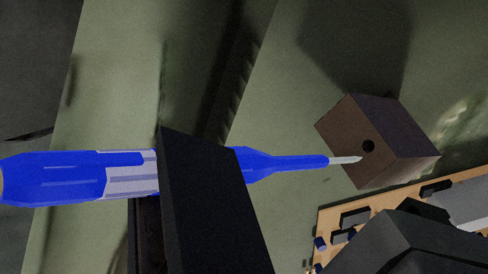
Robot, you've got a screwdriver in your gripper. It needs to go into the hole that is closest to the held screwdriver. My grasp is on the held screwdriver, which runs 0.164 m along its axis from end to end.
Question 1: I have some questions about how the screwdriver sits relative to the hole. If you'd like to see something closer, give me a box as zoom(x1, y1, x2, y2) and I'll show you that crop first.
zoom(320, 110, 420, 210)
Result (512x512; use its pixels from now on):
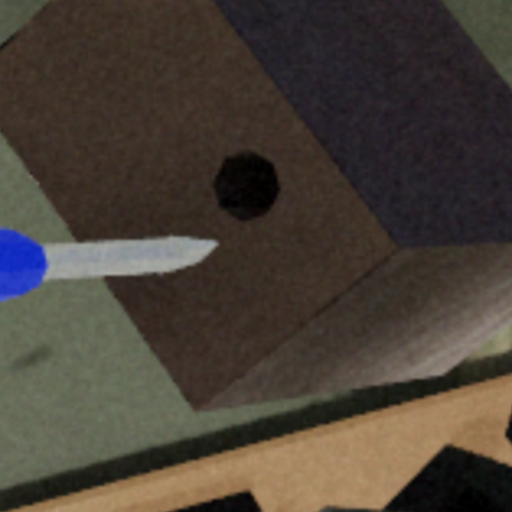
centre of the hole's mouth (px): x=246, y=185
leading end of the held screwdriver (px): x=209, y=252
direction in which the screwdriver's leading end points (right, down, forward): [0.71, -0.01, 0.70]
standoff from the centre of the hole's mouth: 15.3 mm
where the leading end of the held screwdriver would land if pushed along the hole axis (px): x=284, y=248

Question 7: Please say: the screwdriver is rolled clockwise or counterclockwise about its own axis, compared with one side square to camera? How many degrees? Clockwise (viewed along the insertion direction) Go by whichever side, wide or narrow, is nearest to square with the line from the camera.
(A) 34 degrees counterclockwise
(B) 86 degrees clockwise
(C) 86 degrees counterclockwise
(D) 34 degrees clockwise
A

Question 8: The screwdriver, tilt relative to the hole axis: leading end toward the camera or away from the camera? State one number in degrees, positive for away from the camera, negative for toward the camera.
-7

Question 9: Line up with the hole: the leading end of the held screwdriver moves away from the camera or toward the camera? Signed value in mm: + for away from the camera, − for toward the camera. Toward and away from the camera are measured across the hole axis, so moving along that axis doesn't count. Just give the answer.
3.6

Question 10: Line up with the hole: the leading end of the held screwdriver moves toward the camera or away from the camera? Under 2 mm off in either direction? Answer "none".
away
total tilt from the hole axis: 7 degrees
